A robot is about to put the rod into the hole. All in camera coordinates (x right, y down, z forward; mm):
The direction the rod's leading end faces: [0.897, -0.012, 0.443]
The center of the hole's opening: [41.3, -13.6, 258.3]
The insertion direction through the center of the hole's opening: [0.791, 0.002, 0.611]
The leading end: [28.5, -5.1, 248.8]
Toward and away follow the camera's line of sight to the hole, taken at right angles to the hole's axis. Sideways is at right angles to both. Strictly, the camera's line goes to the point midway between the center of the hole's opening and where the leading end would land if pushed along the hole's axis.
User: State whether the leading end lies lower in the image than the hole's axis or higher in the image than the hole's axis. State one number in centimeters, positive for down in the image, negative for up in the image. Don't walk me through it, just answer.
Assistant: 0.8
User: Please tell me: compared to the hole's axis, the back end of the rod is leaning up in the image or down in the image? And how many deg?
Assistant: down, 1 deg
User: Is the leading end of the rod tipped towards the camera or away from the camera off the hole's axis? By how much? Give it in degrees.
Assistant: towards, 11 deg
